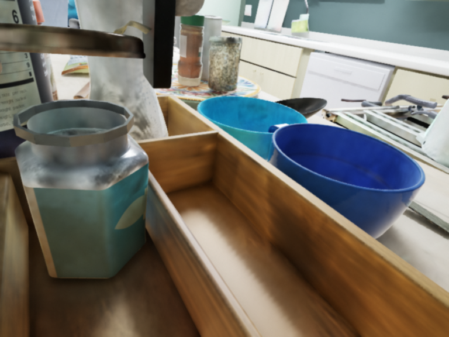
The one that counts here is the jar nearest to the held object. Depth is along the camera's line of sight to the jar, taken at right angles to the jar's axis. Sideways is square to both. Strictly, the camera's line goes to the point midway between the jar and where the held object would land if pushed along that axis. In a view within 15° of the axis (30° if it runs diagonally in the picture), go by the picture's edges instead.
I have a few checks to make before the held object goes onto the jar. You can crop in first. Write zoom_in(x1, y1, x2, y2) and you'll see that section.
zoom_in(0, 0, 240, 240)
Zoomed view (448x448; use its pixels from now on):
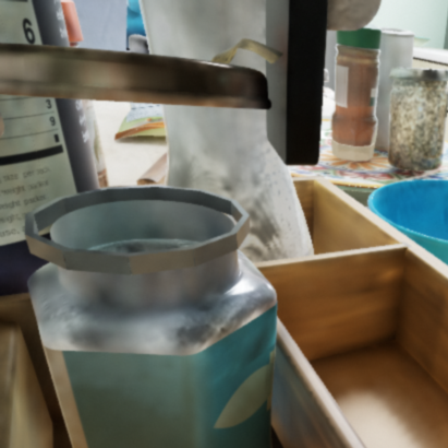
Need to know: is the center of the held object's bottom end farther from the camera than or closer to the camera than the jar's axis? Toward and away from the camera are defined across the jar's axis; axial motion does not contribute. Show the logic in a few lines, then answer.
Bottom at (136, 101), jar at (144, 214)
Gap along the axis ≈ 24.4 mm
Pushed straight on, it lands at (155, 222)
Its miss has a component of 8.0 px closer to the camera
Scale that way ≈ 1.61 px/mm
Offset = 8.0 / 1.61 = 5.0 mm
So: closer
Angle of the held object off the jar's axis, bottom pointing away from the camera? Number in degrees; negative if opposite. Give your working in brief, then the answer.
Bottom at (136, 101)
10 mm back along its center line: (128, 42)
If it were straight, that would be at (127, 42)
The difference has a component of 0.8 px farther from the camera
At about 0.5 px/mm, that's 0.8 / 0.5 = 1.6 mm
Its top leans asin(1.6 / 10) = 9° that way, so its bottom points closer to the camera
So: -9
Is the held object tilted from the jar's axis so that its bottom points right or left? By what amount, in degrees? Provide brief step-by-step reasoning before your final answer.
Bottom at (136, 101)
10 mm back along its center line: (128, 42)
If it were straight, that would be at (127, 42)
The difference has a component of 1.0 px right
At about 6.25 px/mm, that's 1.0 / 6.25 = 0.2 mm
Its top leans asin(0.2 / 10) = 1° that way, so its bottom points left
So: left, 1 degree
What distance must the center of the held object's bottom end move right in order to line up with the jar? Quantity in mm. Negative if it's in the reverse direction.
-1.8
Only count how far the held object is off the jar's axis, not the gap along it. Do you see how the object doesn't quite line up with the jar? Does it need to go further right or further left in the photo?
It needs to go further left.
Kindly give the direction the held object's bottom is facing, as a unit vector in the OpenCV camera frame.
[-0.06, 0.93, 0.37]
